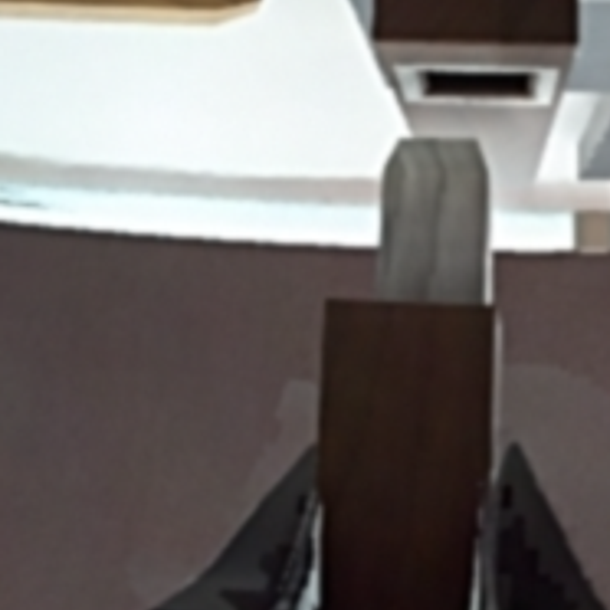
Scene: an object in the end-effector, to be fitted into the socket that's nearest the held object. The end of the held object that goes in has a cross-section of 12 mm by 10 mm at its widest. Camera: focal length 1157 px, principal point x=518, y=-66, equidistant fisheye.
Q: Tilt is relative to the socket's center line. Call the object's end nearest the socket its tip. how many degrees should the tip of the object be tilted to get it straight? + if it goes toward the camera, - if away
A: +4°
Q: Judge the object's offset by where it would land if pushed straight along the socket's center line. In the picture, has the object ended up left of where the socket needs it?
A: Yes
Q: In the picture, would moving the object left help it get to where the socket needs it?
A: No
